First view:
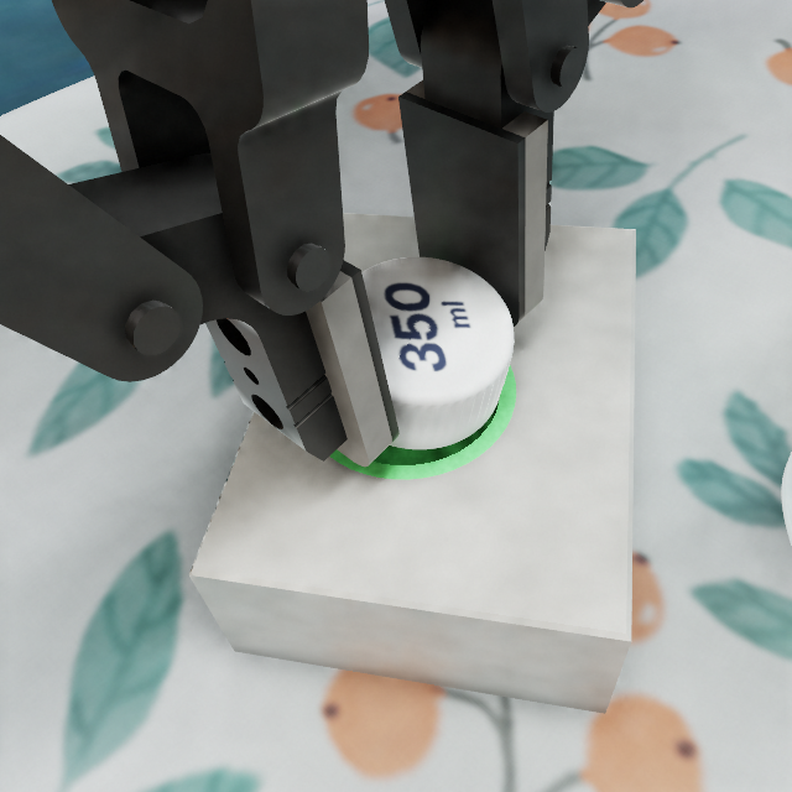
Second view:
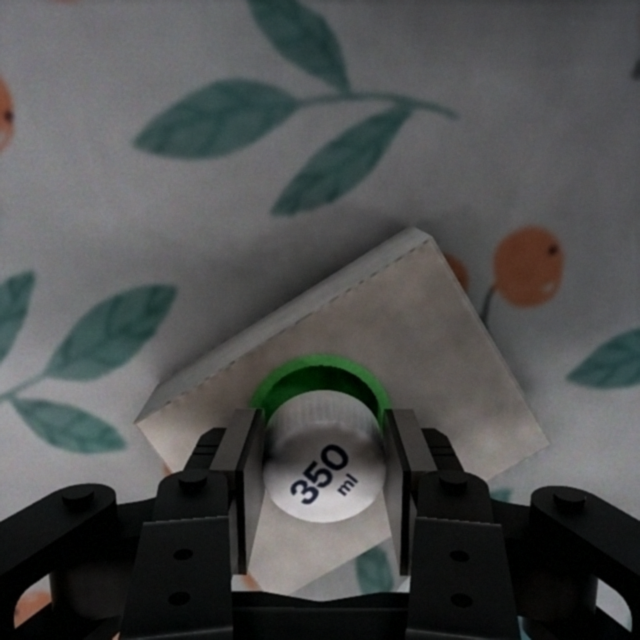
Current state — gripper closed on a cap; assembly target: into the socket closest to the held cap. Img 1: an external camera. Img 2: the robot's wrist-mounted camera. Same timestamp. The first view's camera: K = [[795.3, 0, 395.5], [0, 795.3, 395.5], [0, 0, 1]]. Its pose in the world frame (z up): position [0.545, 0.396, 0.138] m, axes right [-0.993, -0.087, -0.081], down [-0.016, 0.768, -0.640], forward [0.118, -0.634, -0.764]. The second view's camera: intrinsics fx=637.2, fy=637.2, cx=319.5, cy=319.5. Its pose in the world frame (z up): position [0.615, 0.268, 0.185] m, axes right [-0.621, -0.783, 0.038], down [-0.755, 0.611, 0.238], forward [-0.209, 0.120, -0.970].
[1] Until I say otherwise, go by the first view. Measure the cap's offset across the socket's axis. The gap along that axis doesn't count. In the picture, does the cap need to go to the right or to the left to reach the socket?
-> It needs to go to the left.
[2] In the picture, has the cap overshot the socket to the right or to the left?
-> It has overshot to the right.
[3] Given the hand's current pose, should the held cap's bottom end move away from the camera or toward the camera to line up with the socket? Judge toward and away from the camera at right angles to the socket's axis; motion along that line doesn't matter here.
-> away
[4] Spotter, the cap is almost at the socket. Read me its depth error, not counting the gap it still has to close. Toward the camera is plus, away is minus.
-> +1 mm
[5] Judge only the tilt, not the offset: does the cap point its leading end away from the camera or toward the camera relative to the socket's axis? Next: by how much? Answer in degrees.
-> away, 7.6°
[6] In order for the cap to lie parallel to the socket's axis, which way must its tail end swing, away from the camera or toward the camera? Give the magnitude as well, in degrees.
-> away, 7.6°
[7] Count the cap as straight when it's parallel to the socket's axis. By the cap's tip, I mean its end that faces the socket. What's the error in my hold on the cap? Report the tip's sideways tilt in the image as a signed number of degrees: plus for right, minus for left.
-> -7.3°
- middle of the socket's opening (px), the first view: (407, 389)
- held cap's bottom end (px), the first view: (415, 375)
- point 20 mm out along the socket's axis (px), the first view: (398, 308)
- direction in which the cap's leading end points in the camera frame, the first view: [-0.06, 0.54, 0.84]
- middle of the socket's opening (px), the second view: (320, 425)
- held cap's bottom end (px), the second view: (322, 439)
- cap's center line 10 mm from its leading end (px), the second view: (324, 464)
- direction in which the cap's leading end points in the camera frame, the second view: [-0.04, -0.41, 0.91]
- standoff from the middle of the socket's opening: 5 mm
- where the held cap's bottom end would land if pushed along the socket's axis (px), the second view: (321, 431)
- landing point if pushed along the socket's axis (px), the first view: (417, 393)
